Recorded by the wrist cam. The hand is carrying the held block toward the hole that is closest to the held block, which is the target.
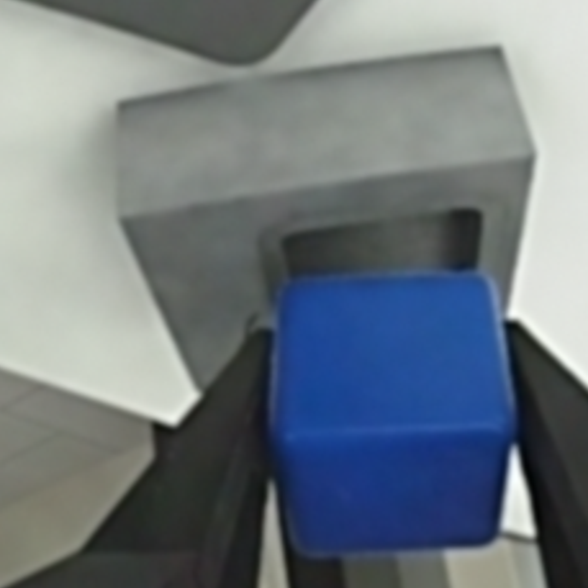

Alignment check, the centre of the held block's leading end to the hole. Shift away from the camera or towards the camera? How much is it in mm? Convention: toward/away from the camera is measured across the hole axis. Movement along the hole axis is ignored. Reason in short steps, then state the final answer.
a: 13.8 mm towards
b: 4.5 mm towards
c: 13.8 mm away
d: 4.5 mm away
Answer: Leading end at x=387, y=339, hole at x=383, y=274
Gap along the axis ≈ 18.1 mm
Pushed straight in, it lands at x=373, y=265
Its miss has a component of 11.3 px towards the camera
Scale that way ≈ 2.5 px/mm
Offset = 11.3 / 2.5 = 4.5 mm
Answer: d

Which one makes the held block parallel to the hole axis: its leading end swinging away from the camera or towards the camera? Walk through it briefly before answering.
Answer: If it were straight, the held block would be seen about 62° from end-on
It's seen about 47° from end-on
Its rear end leans 62 - 47 = 15° towards the camera, so its leading end points away from the camera
Answer: towards

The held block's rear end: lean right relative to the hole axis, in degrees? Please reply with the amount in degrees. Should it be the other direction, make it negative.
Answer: -6
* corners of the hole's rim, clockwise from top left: x=275, y=234, x=485, y=204, x=473, y=309, x=297, y=336
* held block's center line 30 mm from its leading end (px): x=393, y=460
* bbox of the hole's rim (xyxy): [275, 204, 485, 336]
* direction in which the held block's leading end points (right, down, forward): [-0.05, -0.78, 0.63]
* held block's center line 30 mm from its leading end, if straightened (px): x=413, y=478
